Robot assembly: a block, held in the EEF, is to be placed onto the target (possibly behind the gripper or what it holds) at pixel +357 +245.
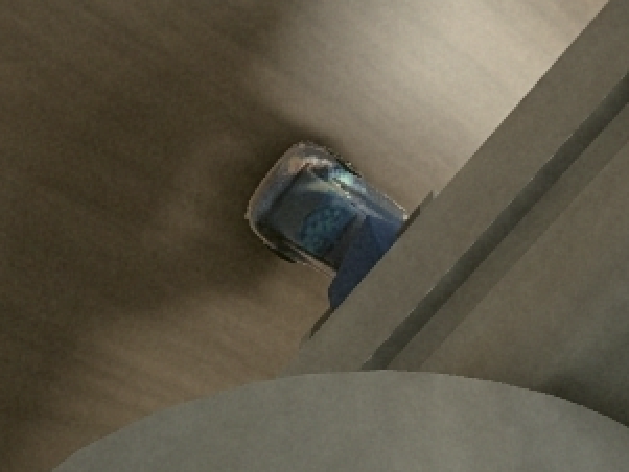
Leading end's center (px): [387, 266]
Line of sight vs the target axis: 28°
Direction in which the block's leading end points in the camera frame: [-0.19, -0.33, 0.92]
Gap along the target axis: 12.1 mm
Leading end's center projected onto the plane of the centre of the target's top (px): [374, 248]
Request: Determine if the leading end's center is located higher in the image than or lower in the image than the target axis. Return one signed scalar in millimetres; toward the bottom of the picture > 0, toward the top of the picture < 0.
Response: +1.7
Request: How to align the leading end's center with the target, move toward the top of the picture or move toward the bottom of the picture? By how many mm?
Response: Up, 1.7 mm
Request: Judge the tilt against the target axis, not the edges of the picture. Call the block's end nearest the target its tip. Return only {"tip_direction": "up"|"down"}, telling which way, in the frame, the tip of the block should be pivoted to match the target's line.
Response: {"tip_direction": "down"}
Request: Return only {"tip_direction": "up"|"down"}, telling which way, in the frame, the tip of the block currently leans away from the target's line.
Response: {"tip_direction": "up"}
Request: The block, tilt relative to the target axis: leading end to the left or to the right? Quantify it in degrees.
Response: Right, 7°
